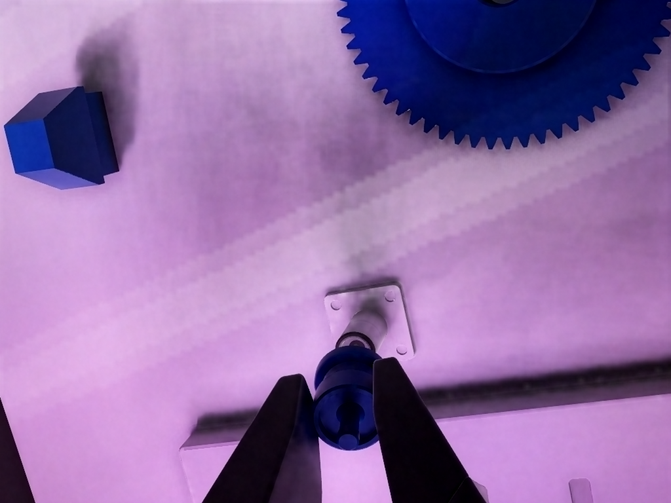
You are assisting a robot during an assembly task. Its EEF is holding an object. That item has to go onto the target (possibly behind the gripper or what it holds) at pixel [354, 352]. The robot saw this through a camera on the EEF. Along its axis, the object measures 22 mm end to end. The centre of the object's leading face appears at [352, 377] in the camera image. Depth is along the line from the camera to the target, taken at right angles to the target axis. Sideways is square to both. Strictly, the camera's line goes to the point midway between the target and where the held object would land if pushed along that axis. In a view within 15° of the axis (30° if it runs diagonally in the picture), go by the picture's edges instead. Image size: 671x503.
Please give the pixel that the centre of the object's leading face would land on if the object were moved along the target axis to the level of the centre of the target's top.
[361, 361]
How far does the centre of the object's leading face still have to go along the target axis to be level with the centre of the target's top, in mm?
8.1 mm
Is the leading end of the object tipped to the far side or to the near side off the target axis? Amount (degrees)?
near side, 0.4°
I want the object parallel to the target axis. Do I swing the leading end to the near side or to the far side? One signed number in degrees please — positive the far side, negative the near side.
0.4
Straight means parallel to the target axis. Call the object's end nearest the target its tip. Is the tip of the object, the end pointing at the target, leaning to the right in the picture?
No
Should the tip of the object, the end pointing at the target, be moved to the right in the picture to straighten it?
Yes
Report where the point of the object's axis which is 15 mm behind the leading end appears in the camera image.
[349, 419]
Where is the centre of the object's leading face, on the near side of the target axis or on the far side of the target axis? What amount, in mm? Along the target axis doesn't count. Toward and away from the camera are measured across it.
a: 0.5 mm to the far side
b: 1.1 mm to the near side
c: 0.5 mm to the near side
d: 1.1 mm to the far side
d
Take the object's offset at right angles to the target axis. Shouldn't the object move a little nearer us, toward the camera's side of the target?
Yes
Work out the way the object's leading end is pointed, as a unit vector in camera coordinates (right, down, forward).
[0.06, -0.34, 0.94]
